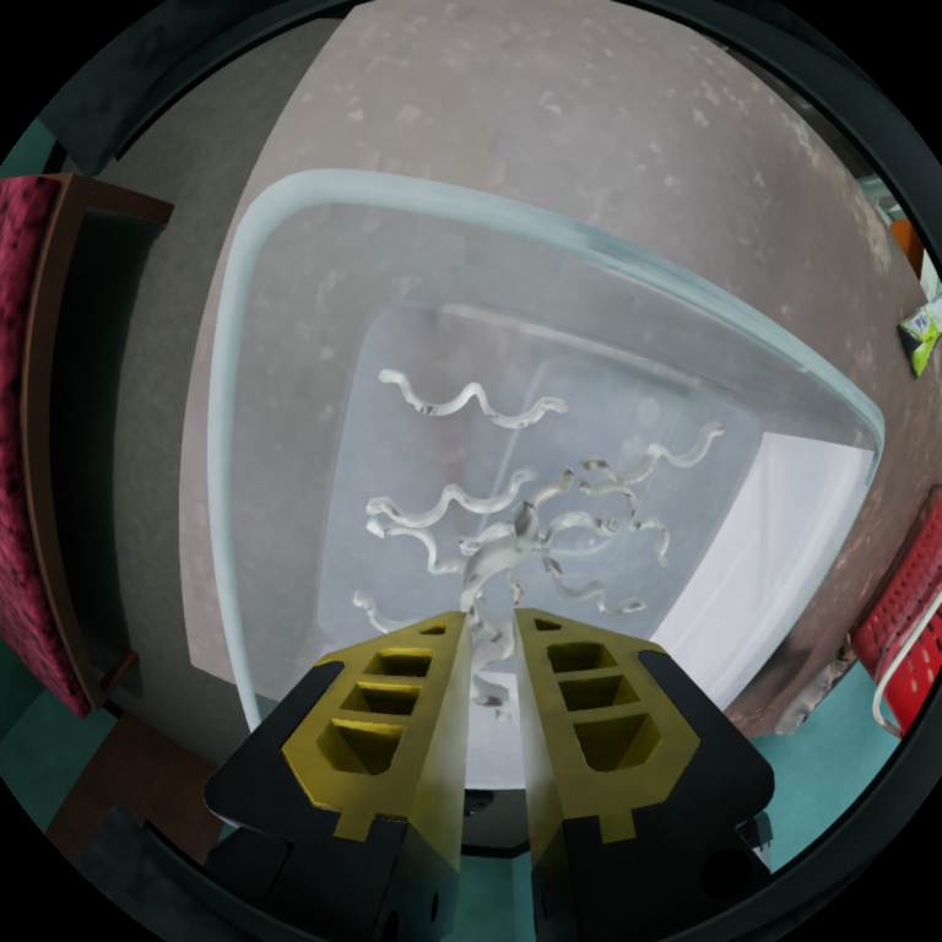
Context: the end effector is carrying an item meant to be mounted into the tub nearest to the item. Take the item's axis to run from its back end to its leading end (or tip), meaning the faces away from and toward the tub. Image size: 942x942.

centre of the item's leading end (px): [490, 627]
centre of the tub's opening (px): [579, 655]
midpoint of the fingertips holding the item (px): [491, 624]
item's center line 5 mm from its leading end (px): [491, 641]
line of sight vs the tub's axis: 53 degrees
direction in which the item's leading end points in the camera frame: [0.01, -0.39, 0.92]
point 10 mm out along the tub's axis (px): [587, 677]
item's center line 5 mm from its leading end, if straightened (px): [492, 640]
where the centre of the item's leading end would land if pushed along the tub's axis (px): [488, 610]
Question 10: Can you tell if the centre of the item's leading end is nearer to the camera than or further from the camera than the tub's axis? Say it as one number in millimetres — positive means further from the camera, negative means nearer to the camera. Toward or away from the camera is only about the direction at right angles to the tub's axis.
-31.7
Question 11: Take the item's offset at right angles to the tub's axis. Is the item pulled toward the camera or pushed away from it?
pulled
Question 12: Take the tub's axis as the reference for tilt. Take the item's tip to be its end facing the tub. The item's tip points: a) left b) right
b
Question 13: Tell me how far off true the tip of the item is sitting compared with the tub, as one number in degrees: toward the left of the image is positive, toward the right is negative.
-4°
